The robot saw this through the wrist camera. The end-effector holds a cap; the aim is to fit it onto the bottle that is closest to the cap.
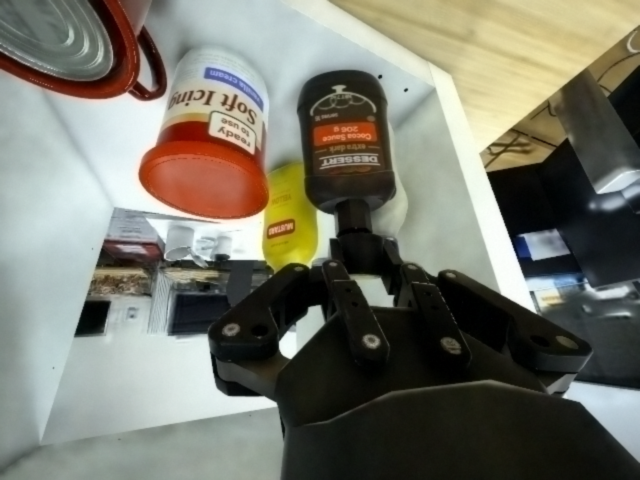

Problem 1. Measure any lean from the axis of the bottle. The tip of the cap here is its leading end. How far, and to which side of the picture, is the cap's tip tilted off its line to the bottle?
5° to the right

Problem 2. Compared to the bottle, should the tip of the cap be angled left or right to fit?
Left.

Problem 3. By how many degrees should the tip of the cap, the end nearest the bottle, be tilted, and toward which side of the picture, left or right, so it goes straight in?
5° to the left

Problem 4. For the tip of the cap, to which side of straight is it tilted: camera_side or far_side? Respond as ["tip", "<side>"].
["tip", "camera_side"]

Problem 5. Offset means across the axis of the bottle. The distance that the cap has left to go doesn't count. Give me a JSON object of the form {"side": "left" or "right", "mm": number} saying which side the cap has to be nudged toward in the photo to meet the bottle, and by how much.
{"side": "left", "mm": 4.0}

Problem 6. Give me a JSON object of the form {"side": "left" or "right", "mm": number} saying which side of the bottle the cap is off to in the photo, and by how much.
{"side": "right", "mm": 4.0}

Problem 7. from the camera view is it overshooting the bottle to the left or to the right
to the right
